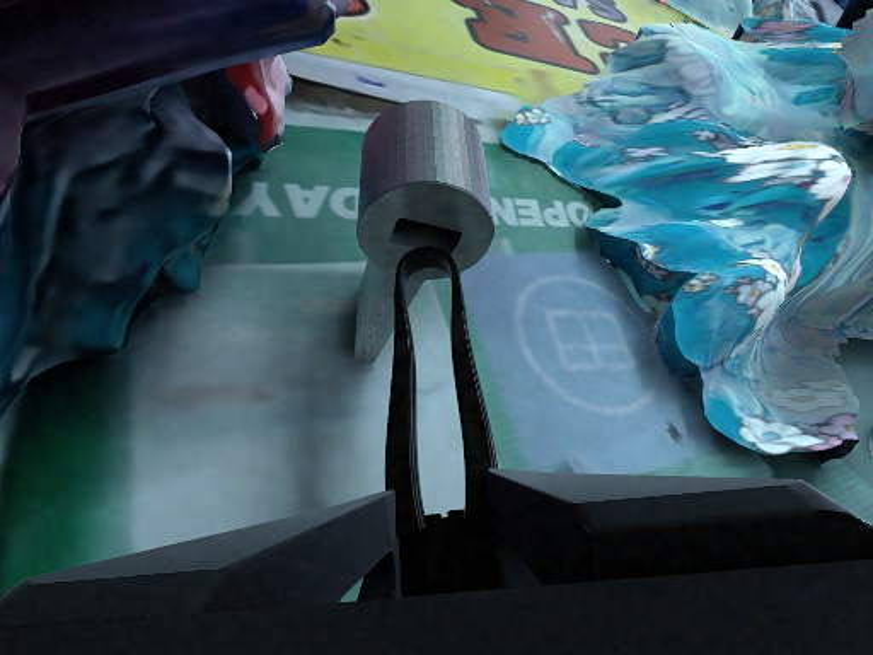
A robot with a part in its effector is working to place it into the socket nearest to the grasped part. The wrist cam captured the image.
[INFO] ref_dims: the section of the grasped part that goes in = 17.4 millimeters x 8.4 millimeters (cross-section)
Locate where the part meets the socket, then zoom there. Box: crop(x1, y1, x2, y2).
crop(260, 220, 550, 510)
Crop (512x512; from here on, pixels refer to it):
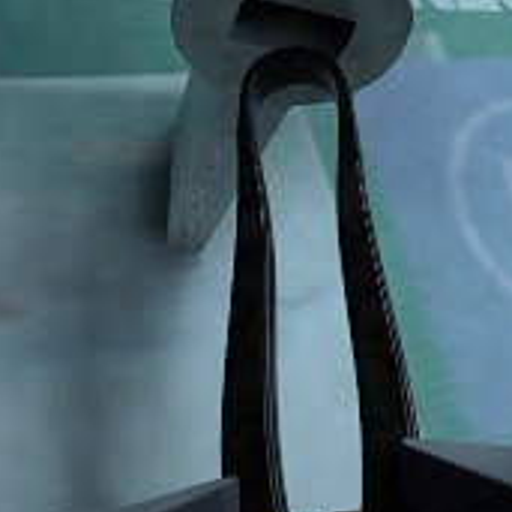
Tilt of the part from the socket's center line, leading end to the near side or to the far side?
Near side
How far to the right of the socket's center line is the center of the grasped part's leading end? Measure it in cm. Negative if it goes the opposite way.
-0.02
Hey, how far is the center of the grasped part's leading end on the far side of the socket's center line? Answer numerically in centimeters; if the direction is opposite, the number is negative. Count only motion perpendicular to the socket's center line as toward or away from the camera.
0.40
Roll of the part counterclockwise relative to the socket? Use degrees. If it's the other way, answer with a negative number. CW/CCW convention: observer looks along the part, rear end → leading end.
25
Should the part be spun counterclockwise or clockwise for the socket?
Clockwise
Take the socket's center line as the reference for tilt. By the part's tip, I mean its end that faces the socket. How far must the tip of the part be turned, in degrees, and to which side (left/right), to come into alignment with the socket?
2 degrees, right
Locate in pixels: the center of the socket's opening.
[292, 30]
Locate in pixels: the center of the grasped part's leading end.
[292, 61]
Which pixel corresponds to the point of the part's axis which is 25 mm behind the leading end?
[302, 197]
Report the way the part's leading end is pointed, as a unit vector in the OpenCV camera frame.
[-0.07, -0.85, 0.53]
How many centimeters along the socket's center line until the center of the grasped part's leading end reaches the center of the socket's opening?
0.29 cm
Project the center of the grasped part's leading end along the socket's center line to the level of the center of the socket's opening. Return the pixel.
[292, 48]
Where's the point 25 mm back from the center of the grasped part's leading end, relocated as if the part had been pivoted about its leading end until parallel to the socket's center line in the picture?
[297, 193]
